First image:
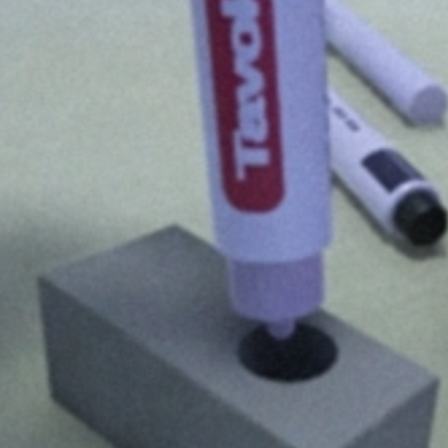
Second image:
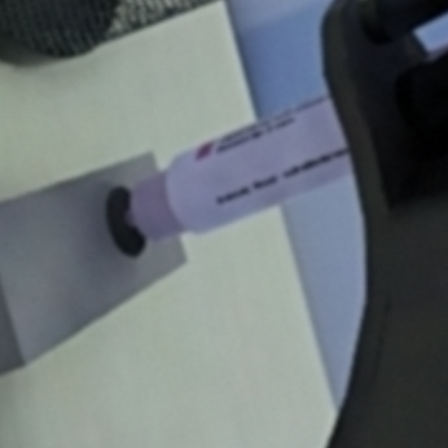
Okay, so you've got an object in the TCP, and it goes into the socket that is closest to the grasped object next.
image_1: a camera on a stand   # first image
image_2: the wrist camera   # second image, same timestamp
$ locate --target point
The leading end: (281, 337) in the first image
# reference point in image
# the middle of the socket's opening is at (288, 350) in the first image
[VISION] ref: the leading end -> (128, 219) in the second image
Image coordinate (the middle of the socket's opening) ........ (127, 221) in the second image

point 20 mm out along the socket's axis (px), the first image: (294, 238)
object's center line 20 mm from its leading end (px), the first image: (273, 216)
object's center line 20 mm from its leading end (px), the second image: (208, 187)
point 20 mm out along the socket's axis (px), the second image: (213, 187)
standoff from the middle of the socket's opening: 1 mm
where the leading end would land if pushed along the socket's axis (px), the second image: (122, 221)
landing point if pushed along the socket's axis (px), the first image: (281, 344)
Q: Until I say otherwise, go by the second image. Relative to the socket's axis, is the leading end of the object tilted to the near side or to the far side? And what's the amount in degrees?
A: 9.3 degrees to the far side
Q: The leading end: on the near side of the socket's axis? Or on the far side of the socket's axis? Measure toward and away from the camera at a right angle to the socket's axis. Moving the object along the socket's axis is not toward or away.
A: near side
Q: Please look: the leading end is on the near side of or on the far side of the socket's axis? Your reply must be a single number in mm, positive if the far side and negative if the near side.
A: -2
